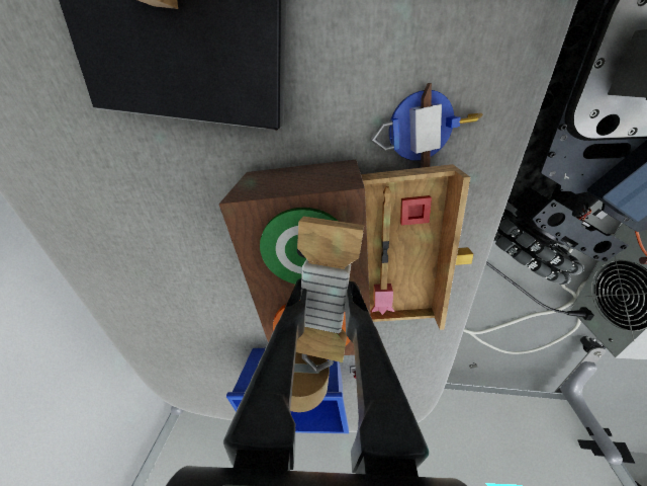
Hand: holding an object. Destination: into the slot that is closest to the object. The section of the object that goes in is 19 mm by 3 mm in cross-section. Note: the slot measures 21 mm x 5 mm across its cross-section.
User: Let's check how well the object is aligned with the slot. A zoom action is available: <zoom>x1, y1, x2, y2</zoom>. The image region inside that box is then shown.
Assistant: <zoom>250, 280, 380, 410</zoom>
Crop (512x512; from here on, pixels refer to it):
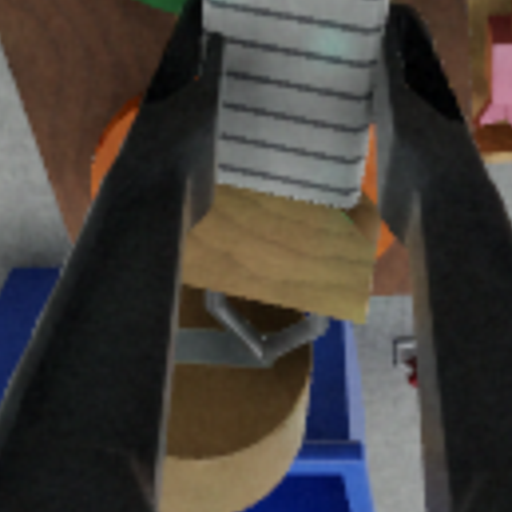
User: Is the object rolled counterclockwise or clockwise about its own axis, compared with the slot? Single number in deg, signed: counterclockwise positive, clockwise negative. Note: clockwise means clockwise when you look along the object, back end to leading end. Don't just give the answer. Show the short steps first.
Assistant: Across its leading end, its midline runs from [247, 356] to [274, 362]
Matched to the slot, that would run from [247, 358] to [274, 360]
So it's rolled about 10° clockwise
Answer: -10
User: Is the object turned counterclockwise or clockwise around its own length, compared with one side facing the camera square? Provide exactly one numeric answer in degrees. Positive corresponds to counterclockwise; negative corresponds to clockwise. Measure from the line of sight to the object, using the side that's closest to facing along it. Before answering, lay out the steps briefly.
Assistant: Across its leading end, its midline runs from [247, 356] to [274, 362]
Square to the camera, that would run from [247, 357] to [274, 360]
So it's rolled about 8° clockwise
Answer: -8
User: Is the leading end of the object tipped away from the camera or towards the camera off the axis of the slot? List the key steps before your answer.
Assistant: Leading end at [261, 359]
50 mm back along its center line: [289, 90]
If it were straight, that would be at [277, 133]
The difference has a component of 47.0 px away from the camera
At about 5.68 px/mm, that's 47.0 / 5.68 = 8.3 mm
Its back end leans asin(8.3 / 50) = 10° that way, so its leading end points towards the camera
Answer: Towards
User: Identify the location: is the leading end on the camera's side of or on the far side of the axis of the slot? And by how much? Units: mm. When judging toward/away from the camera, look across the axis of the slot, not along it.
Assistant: 2.7 mm to the camera's side
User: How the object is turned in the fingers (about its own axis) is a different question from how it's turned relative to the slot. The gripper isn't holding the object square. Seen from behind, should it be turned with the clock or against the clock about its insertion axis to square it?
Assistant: It should be turned against the clock.
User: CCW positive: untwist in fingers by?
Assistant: +11°
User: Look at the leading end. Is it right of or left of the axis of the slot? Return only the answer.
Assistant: Right
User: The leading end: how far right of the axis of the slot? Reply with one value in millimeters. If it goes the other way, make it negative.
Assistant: 9.4
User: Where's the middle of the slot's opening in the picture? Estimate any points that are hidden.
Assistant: [201, 346]
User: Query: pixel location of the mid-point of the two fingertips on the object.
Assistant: [288, 50]
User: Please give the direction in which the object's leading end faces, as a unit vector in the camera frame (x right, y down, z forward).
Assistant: [-0.09, 0.92, 0.39]
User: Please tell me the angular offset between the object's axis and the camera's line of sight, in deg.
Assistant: 41
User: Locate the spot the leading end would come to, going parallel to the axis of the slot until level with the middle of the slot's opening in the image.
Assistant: [260, 364]
